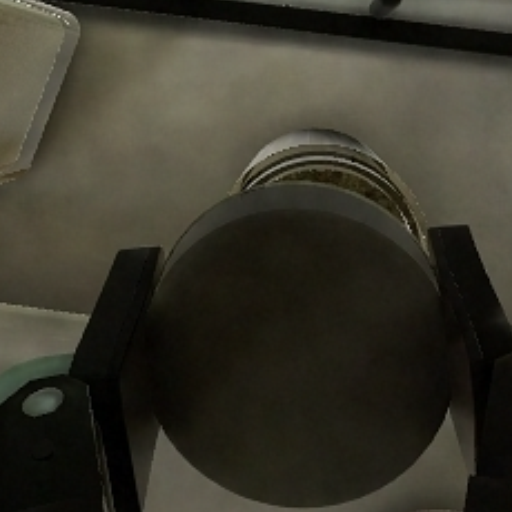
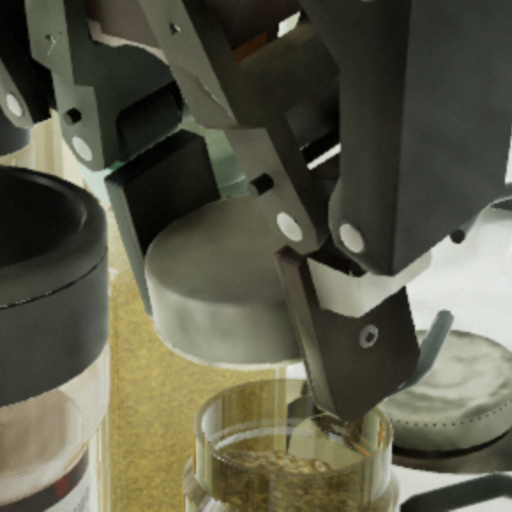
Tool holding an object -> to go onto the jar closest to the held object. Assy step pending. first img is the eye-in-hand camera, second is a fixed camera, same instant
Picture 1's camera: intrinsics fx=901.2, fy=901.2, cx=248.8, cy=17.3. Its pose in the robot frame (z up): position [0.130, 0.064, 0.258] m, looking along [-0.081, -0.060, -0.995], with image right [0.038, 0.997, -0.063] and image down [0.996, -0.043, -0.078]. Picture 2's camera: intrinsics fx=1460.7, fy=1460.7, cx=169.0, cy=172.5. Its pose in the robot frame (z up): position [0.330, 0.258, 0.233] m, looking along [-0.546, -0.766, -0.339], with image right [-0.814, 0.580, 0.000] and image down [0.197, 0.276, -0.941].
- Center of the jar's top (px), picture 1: (321, 267)
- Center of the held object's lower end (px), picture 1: (298, 321)
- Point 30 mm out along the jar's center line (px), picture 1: (325, 307)
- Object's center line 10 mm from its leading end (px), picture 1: (297, 352)
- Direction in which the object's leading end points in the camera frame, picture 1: [0.07, -0.11, 0.99]
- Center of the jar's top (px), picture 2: (292, 424)
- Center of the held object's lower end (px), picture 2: (269, 304)
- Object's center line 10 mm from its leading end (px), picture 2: (262, 259)
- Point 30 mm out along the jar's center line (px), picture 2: (297, 285)
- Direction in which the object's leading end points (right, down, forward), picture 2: [0.16, 0.89, 0.43]
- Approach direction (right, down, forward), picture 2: [0.00, 0.94, 0.34]
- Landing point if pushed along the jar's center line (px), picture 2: (266, 420)
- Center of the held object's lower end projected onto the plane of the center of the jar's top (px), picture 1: (299, 285)
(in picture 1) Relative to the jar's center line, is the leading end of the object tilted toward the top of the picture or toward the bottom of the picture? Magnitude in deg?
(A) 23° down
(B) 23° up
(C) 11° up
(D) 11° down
C
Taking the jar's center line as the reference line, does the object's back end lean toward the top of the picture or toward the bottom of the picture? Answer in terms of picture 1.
Down
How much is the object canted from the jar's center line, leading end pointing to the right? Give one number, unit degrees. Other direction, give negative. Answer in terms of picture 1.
0
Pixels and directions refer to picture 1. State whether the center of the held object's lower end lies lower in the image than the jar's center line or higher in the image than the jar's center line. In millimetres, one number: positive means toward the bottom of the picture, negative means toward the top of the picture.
3.3
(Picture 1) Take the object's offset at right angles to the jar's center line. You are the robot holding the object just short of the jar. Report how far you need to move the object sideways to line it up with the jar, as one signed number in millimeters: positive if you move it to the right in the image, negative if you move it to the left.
+4.1 mm
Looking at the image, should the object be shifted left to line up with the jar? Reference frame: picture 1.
No
